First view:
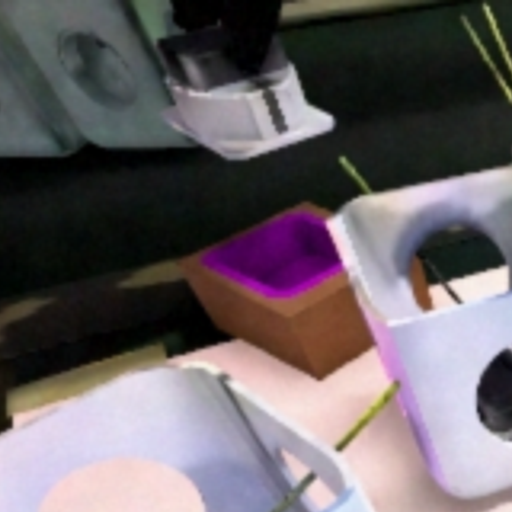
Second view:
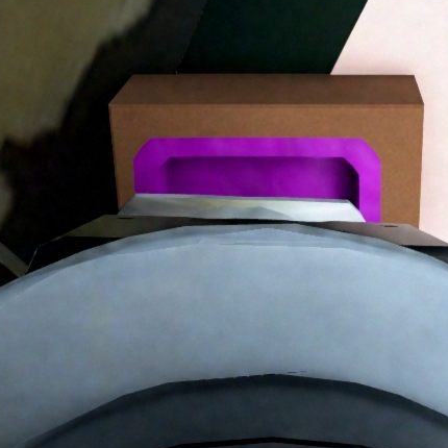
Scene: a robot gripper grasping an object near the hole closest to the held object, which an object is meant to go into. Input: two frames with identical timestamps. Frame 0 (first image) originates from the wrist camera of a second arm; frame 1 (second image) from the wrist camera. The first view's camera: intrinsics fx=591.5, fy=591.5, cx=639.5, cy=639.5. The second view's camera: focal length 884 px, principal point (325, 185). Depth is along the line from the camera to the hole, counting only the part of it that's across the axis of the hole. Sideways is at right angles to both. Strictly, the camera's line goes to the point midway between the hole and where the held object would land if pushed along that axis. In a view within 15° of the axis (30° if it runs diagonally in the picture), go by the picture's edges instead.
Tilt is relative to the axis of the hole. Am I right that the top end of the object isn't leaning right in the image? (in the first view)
No

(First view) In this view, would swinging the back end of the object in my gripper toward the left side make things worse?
No

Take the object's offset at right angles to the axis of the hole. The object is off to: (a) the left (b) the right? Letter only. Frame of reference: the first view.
b

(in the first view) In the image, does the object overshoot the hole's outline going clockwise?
Yes.

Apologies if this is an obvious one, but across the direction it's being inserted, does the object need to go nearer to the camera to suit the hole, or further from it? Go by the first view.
nearer

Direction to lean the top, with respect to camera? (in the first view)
Away from the camera.

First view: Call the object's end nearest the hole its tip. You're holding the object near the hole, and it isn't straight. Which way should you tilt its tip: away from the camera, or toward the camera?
toward
